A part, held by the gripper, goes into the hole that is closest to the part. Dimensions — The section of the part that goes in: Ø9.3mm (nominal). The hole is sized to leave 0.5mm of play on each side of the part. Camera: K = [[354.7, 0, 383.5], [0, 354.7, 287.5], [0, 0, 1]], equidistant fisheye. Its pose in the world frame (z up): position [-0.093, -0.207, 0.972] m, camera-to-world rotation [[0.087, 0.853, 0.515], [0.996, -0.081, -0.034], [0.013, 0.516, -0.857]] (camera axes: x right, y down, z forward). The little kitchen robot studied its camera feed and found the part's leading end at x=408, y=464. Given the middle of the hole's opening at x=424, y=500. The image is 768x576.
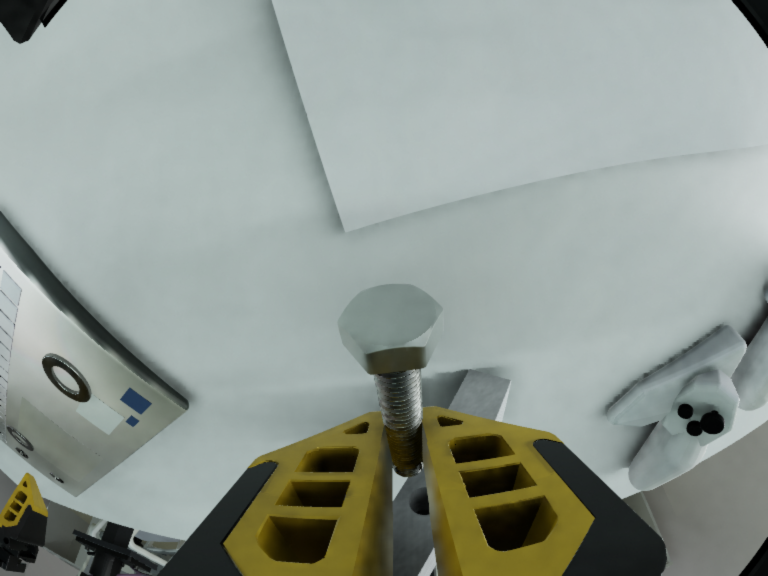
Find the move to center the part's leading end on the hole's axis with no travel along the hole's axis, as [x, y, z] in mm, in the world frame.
[0.0, 4.4, 5.5]
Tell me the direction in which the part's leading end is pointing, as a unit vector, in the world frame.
[0.99, 0.02, -0.12]
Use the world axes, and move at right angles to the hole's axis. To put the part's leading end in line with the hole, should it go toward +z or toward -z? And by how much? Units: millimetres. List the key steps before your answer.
Move to the right ≈ 4.6 mm, along [0.00, 1.00, 0.04]
Move further from the camera ≈ -5.3 mm, along [0.00, 0.04, -1.00]
z: 4.6 × 0.04 + -5.3 × -1.0 = 5.5 mm
So: 5.5 mm +z
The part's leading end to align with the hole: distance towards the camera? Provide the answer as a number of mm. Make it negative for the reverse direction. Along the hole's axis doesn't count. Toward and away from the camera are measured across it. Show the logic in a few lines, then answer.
Leading end at x=408, y=464, hole at x=424, y=500
Gap along the axis ≈ 15.9 mm
Pushed straight in, it lands at x=410, y=487
Its miss has a component of 13.9 px further from the camera
Scale that way ≈ 2.63 px/mm
Offset = 13.9 / 2.63 = 5.3 mm
So: 5.3
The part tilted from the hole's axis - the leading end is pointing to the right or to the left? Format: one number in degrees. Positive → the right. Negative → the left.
1
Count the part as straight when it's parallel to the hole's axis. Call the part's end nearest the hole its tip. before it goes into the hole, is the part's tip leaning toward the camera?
no
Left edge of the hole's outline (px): x=408, y=501
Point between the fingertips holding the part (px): x=404, y=423
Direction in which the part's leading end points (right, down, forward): [0.10, 0.79, 0.61]
